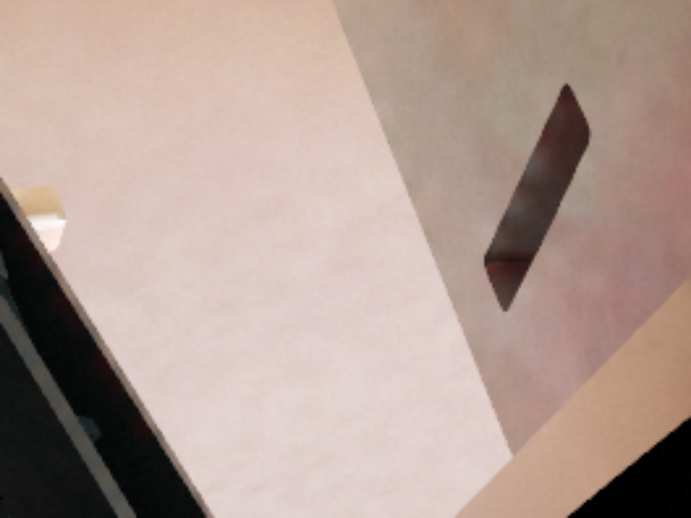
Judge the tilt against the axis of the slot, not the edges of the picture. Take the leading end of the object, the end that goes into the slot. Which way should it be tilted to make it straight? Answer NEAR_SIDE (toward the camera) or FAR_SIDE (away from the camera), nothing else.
NEAR_SIDE
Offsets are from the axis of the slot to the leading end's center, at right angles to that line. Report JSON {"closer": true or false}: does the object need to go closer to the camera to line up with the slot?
{"closer": false}
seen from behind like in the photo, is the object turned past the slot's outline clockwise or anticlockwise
clockwise
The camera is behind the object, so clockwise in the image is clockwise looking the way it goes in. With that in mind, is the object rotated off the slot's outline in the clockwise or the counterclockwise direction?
It's rotated off in the clockwise direction.
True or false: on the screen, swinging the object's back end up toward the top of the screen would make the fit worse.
False
